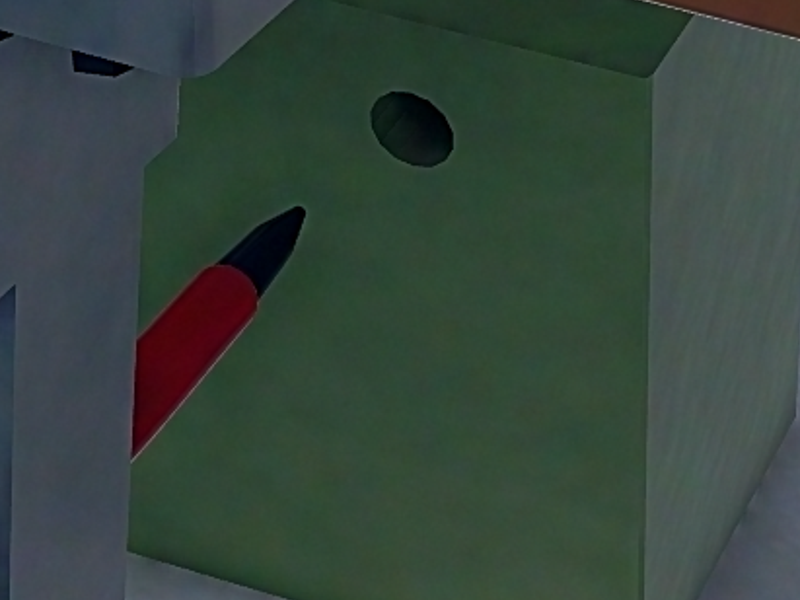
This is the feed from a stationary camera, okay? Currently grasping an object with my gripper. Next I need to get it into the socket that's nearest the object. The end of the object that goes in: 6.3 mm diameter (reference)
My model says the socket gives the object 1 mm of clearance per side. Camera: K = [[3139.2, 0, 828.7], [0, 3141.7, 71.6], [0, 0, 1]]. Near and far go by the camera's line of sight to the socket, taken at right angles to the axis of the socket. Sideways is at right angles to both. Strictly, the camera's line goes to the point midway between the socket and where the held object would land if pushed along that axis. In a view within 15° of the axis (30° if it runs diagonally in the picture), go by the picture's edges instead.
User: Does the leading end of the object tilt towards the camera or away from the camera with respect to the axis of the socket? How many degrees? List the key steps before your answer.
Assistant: If it were straight, the object would be seen about 47° from end-on
It's seen about 46° from end-on
Its tail end leans 47 - 46 = 1° towards the camera, so its leading end points away from the camera
Answer: Away, 1 degree
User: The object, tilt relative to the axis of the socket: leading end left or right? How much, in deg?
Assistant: Right, 2 degrees
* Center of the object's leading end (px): (299, 211)
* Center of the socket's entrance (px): (411, 129)
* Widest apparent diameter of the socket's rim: 91 px
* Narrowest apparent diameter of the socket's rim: 65 px
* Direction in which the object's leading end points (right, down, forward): [0.35, -0.51, 0.79]
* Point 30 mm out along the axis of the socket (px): (256, 329)
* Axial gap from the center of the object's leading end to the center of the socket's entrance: 14.3 mm
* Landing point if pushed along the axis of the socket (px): (372, 121)
